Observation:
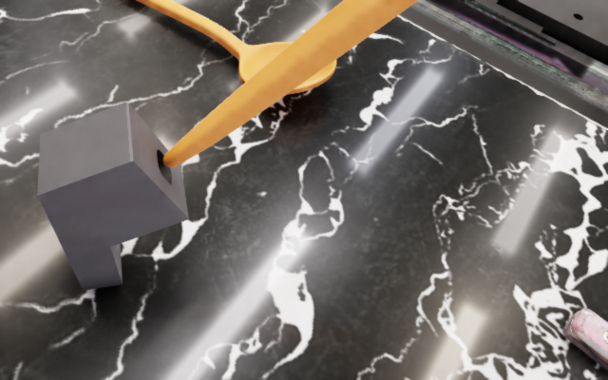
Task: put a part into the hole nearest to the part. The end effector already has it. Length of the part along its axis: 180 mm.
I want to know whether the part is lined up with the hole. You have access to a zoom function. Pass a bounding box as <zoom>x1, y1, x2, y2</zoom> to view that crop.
<zoom>100, 100, 240, 240</zoom>
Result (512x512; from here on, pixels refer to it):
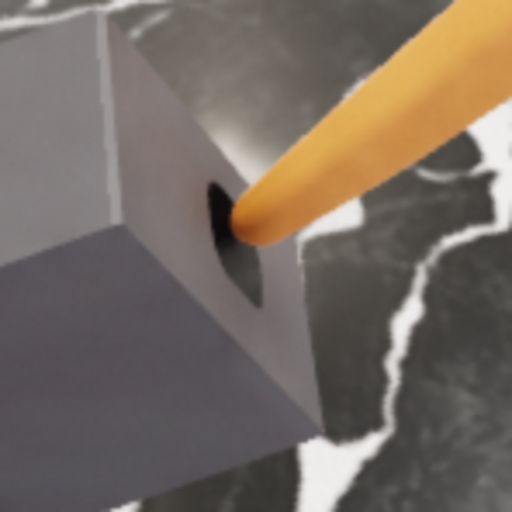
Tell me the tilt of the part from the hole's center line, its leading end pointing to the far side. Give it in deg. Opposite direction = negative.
19
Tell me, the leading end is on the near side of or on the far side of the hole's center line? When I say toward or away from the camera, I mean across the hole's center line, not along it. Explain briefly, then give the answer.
Leading end at (239, 233), hole at (237, 245)
Gap along the axis ≈ 0.9 mm
Pushed straight in, it lands at (228, 237)
Its miss has a component of 5.5 px to the near side
Scale that way ≈ 4.09 px/mm
Offset = 5.5 / 4.09 = 1.3 mm
=> Near side
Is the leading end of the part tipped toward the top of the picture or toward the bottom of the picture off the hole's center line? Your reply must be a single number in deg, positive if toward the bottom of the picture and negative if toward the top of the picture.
15
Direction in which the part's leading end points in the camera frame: [-0.77, 0.49, 0.41]
